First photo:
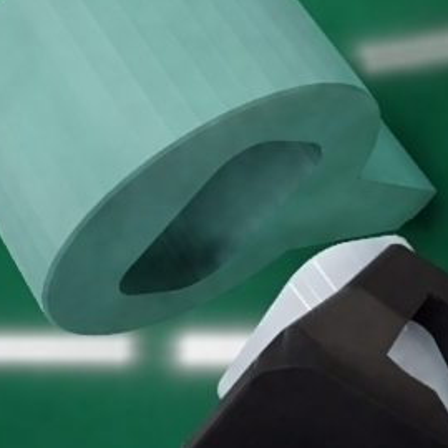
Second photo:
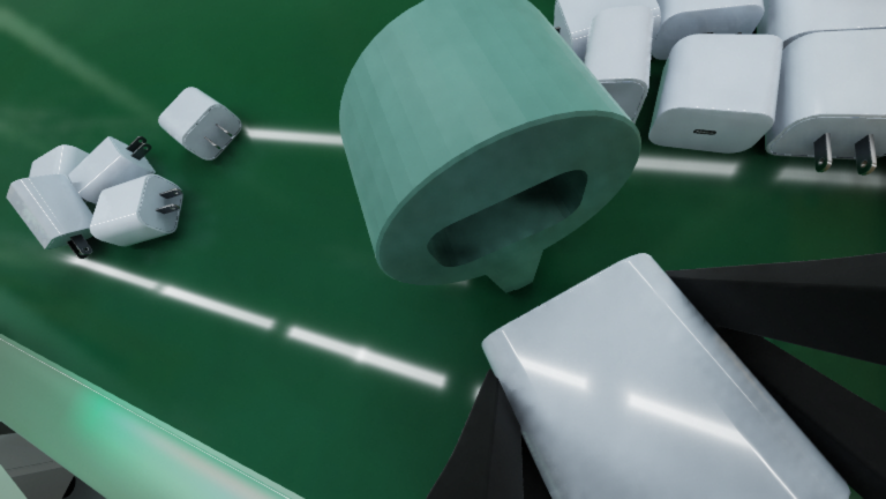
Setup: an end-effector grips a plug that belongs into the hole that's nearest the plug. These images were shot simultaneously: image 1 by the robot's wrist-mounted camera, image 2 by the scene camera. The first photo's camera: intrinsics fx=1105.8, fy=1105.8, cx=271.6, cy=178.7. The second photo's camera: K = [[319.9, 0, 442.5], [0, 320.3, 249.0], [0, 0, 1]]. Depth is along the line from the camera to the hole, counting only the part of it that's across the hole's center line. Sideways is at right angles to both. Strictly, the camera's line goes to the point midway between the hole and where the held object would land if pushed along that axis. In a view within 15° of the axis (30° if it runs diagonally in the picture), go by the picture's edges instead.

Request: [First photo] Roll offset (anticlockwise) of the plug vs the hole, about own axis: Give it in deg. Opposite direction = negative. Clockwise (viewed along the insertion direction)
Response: 11
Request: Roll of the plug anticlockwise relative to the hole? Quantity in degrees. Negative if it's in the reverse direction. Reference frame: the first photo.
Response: 11
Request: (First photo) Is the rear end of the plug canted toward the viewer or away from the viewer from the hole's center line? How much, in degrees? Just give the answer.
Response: 6 deg toward
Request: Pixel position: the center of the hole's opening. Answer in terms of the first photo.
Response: [221, 220]
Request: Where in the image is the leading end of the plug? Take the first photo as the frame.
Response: [308, 316]
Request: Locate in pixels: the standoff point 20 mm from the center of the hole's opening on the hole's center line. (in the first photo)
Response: [279, 306]
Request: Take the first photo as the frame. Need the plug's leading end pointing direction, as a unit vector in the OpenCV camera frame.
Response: [-0.52, -0.70, 0.48]
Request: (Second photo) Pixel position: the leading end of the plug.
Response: [562, 305]
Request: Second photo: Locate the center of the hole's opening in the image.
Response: [507, 225]
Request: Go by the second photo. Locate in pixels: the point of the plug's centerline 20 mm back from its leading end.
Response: [614, 388]
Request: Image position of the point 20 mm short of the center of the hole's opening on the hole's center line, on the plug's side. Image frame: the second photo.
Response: [541, 292]
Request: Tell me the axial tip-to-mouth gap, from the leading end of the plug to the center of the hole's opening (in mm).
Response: 24.6
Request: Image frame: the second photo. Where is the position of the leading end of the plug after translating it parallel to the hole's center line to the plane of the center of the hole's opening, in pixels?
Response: [518, 222]
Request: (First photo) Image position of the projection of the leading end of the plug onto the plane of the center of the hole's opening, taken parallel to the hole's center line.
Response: [236, 209]
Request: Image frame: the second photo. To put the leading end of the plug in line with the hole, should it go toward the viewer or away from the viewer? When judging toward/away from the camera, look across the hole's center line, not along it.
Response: toward
